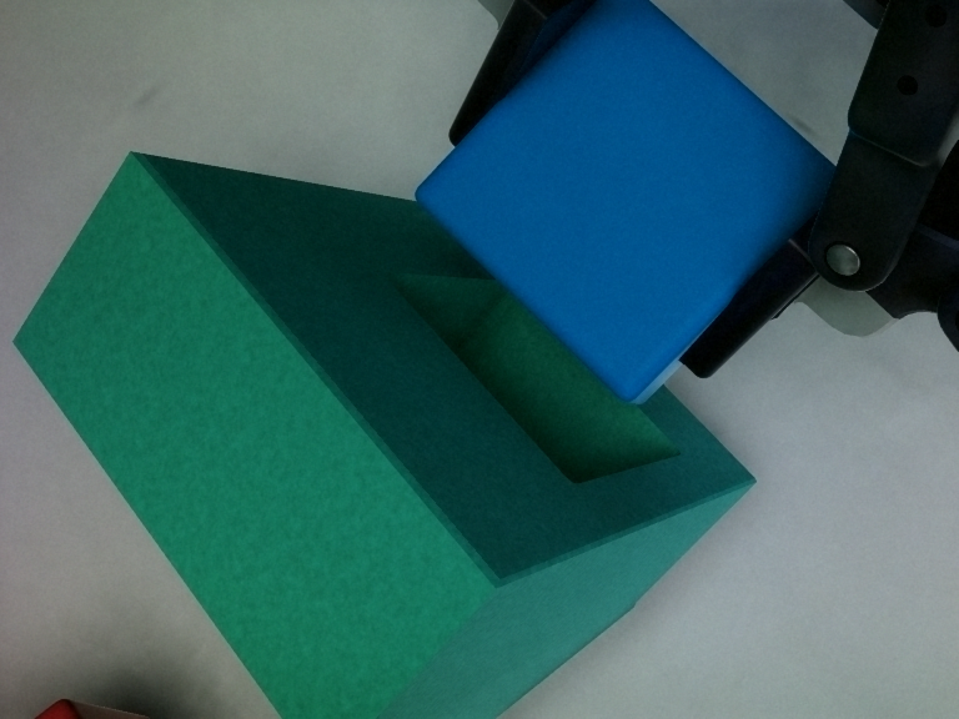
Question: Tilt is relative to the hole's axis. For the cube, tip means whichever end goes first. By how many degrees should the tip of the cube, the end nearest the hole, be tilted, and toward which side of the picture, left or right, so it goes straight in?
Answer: 4° to the right
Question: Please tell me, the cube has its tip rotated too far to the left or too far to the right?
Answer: Too far to the left.
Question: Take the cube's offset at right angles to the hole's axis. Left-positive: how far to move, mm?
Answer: -8 mm
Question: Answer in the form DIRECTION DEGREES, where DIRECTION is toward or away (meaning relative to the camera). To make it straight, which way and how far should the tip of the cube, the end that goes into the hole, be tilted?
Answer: away 16
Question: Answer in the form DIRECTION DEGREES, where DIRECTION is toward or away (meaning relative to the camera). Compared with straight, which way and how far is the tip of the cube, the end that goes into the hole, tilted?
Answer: toward 16
